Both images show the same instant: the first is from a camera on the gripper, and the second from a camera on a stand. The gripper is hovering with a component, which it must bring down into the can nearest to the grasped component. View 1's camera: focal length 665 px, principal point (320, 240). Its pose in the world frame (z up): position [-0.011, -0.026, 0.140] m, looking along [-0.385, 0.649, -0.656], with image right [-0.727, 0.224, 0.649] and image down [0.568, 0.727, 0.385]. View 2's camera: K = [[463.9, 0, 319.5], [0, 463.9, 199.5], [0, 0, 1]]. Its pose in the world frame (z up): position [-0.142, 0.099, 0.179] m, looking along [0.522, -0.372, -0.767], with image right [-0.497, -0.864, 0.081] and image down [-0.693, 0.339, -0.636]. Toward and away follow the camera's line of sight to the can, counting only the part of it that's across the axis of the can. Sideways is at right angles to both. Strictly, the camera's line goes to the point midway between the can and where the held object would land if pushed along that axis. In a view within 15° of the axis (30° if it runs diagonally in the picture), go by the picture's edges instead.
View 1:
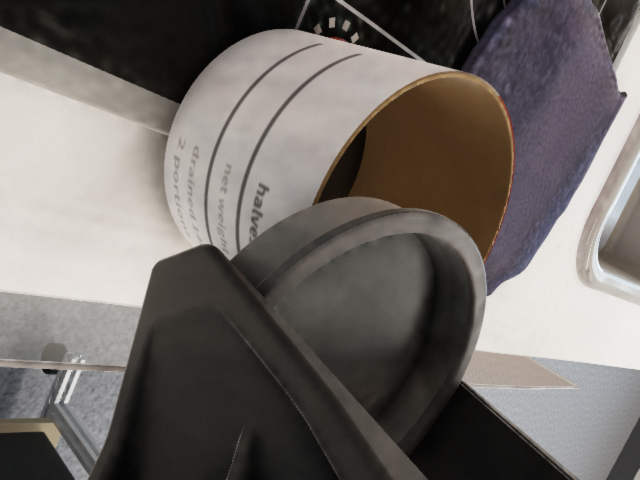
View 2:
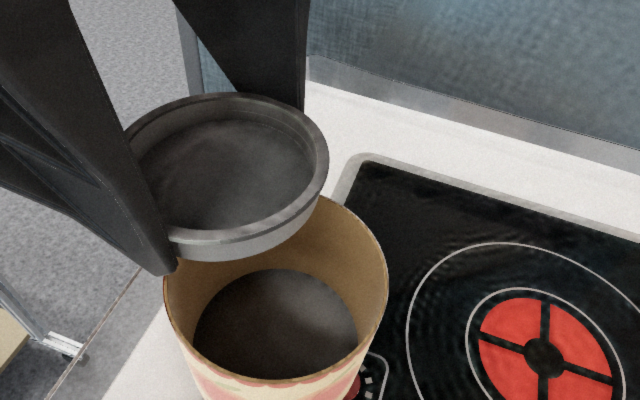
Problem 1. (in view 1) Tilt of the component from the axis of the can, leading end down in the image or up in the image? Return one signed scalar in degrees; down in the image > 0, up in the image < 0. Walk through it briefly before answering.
Leading end at (312, 347)
10 mm back along its center line: (346, 378)
If it were straight, that would be at (349, 375)
The difference has a component of 3.7 px down in the image
At about 5.74 px/mm, that's 3.7 / 5.74 = 0.6 mm
Its rear end leans asin(0.6 / 10) = 3° that way, so its leading end points up in the image
Answer: -3
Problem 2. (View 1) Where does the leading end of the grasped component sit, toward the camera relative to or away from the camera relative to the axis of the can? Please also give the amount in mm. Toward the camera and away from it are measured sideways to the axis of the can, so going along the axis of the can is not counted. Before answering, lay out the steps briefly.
View 1: leading end at (312, 347), can at (417, 227)
View 2: leading end at (224, 183), can at (278, 271)
Let g be the gap along the axis, d the offset away from view 1's camera, and s the offset downward in view 1
s ≈ 30.8 mm
In view 1 it looks -7.1 mm out along the axis: 0.83 g + 0.56 d - 0.08 s = -7.1
In view 2 it looks 27.3 mm out along the axis: 0.51 g - 0.72 d + 0.47 s = 27.3
Solving: g = 4.4 mm, d = -14.7 mm
Answer: 14.7 mm toward
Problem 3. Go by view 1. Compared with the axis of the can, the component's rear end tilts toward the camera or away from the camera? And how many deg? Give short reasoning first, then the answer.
Leading end at (312, 347)
10 mm back along its center line: (346, 378)
If it were straight, that would be at (349, 375)
The difference has a component of 0.8 px toward the camera
At about 3.19 px/mm, that's 0.8 / 3.19 = 0.3 mm
Its rear end leans asin(0.3 / 10) = 2° that way, so its leading end points away from the camera
Answer: 2 degrees toward
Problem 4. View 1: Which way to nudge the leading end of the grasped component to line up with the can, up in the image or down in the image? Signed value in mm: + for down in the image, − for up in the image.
-30.8
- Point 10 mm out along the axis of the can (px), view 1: (455, 246)
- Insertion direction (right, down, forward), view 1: [-0.65, -0.39, 0.66]
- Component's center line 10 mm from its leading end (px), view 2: (221, 160)
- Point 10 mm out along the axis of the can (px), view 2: (278, 252)
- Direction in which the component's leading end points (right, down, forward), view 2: [-0.04, 0.68, 0.73]
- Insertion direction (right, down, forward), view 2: [-0.08, 0.64, 0.77]
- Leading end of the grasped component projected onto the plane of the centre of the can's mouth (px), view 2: (225, 192)
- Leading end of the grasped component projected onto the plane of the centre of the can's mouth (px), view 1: (298, 336)
